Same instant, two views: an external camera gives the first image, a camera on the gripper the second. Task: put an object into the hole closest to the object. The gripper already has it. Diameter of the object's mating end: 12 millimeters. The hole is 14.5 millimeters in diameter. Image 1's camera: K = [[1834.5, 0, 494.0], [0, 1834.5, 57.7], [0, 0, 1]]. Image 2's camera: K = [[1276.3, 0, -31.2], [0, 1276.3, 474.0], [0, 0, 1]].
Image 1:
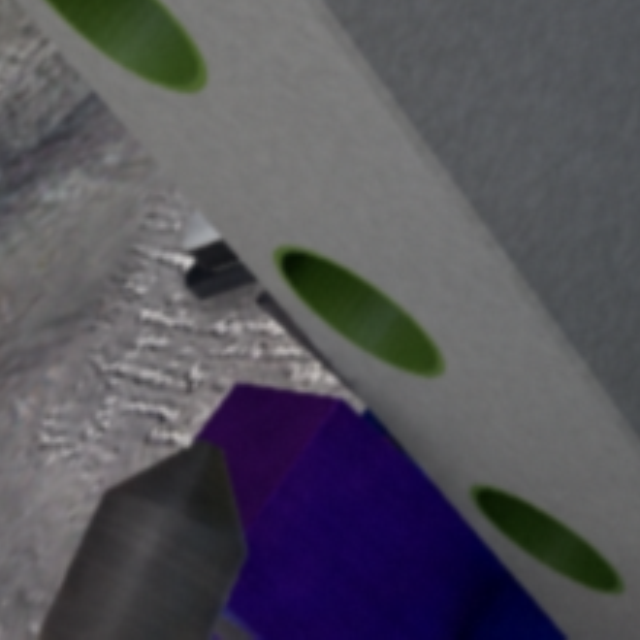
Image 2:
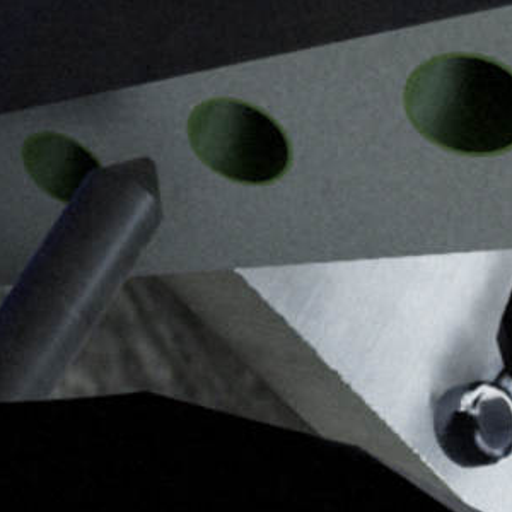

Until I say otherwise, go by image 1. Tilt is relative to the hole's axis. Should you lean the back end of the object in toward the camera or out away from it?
toward

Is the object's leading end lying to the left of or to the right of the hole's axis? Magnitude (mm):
3.2 mm left

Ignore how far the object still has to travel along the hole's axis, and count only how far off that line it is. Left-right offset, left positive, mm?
3.2 mm

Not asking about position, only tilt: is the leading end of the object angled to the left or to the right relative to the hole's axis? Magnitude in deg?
13 deg left

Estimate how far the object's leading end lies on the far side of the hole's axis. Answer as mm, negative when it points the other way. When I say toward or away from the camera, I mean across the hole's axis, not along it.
9.1

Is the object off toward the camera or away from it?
away
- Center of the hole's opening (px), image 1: (358, 312)
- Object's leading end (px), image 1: (210, 444)
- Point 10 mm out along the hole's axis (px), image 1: (281, 418)
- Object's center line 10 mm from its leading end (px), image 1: (156, 567)
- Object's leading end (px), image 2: (148, 161)
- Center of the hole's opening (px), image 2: (239, 142)
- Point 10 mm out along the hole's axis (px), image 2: (209, 192)
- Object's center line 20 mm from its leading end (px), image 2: (71, 279)
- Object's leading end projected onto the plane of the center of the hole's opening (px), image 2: (189, 97)
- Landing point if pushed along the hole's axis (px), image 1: (307, 314)

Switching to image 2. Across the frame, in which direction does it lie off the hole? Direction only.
left

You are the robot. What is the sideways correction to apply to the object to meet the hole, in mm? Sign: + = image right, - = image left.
+9.2 mm
